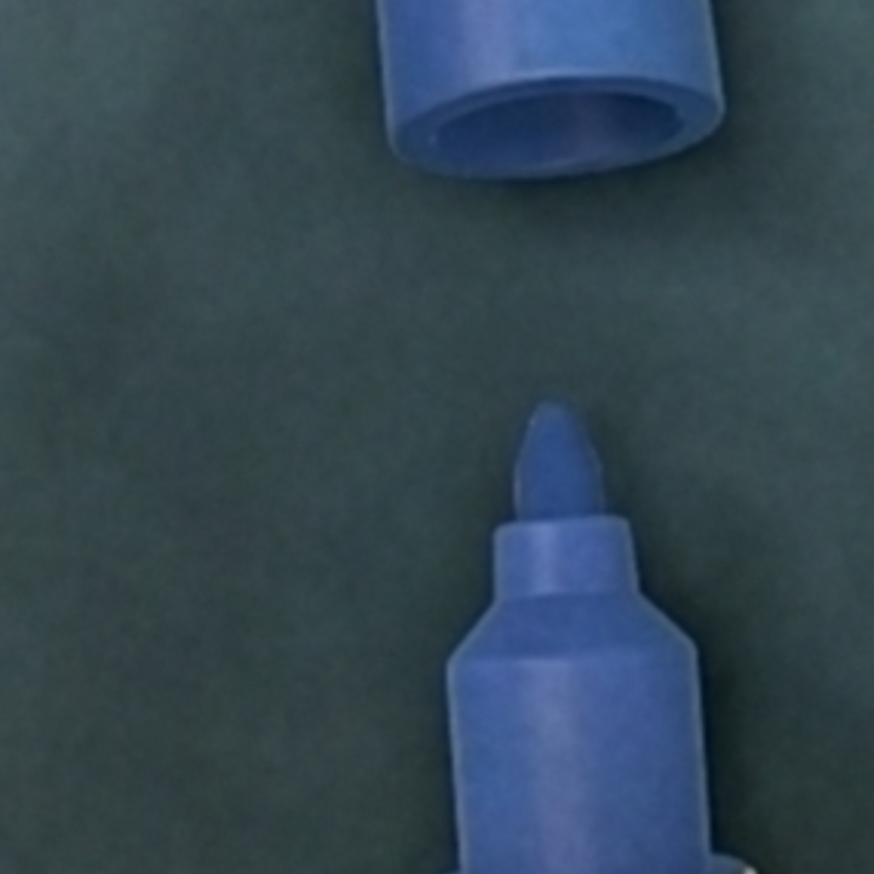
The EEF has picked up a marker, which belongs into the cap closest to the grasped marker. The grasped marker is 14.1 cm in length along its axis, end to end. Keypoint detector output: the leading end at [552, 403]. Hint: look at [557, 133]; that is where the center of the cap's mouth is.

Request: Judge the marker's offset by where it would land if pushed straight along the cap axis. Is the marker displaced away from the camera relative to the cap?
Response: No
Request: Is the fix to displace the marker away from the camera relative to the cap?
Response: Yes
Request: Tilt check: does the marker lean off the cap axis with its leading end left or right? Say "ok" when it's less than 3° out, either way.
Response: ok
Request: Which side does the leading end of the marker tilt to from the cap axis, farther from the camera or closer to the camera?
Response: farther
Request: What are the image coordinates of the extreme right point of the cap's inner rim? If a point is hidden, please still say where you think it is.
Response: [680, 123]
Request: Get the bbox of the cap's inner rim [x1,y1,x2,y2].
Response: [433, 92, 679, 168]
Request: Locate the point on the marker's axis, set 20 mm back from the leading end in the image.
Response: [579, 774]
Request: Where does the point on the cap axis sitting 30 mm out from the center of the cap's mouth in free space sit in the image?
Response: [608, 646]
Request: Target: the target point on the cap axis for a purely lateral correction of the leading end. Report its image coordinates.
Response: [585, 407]
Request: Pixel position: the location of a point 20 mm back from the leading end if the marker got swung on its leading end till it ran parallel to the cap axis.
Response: [588, 770]
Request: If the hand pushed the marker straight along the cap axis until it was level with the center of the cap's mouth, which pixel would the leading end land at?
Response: [523, 116]
